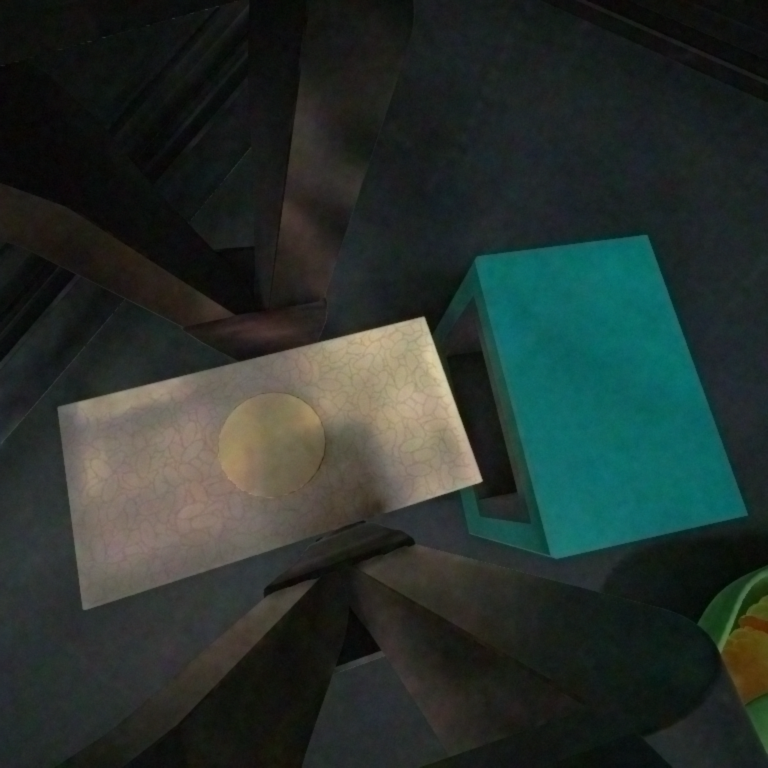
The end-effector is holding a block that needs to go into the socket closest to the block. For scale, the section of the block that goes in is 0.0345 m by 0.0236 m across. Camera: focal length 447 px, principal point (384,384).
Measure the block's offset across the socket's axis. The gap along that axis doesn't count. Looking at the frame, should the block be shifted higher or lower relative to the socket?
Lower
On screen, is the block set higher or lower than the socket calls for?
higher
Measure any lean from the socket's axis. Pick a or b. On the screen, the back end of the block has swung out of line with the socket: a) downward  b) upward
a
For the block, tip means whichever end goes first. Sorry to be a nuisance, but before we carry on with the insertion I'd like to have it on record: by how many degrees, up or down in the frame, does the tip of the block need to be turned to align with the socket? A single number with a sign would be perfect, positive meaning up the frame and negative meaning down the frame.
-6°
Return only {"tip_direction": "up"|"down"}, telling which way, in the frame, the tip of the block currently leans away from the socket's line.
{"tip_direction": "up"}
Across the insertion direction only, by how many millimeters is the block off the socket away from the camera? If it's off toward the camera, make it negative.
+2.4 mm
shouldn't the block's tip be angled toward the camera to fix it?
yes
